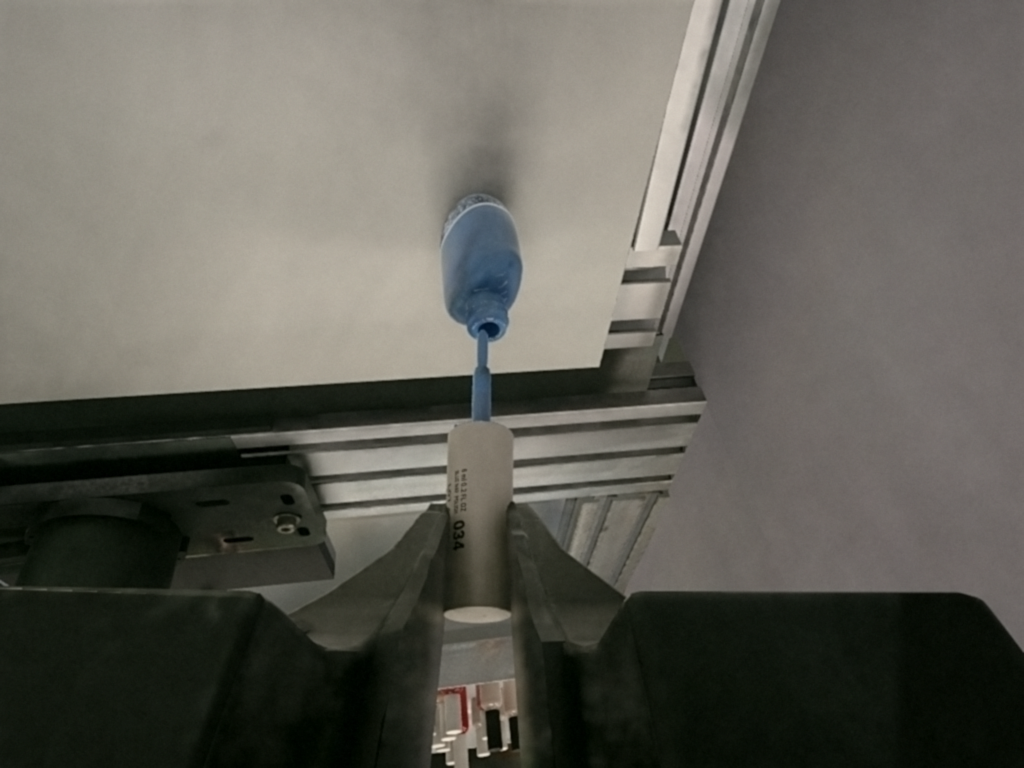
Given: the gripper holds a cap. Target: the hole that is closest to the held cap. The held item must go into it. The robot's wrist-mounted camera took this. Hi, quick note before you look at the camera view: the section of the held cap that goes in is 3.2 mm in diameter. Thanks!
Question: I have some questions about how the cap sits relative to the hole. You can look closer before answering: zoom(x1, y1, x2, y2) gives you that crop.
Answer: zoom(410, 270, 560, 420)
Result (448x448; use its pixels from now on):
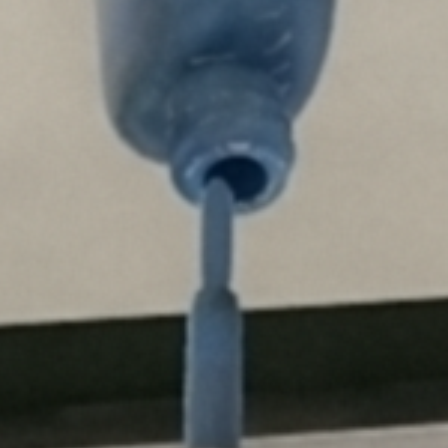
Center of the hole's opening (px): (235, 180)
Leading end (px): (217, 182)
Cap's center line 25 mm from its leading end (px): (213, 406)
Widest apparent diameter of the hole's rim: 63 px
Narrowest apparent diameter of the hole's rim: 45 px
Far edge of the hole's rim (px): (238, 202)
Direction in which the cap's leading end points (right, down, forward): [-0.01, -0.83, 0.55]
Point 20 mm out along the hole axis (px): (255, 333)
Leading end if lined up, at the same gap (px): (238, 201)
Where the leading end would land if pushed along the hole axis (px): (215, 161)
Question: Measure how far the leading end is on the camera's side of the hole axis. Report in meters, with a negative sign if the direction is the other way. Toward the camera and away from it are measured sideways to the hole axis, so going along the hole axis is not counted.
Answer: 0.003
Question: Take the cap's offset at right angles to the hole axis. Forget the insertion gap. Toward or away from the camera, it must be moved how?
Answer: Away from the camera
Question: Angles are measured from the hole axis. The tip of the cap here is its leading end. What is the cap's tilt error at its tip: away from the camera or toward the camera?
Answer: The tip is off by 7° toward the camera.
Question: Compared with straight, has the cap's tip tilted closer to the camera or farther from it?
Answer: Closer to the camera.
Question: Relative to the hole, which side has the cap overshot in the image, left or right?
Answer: Left
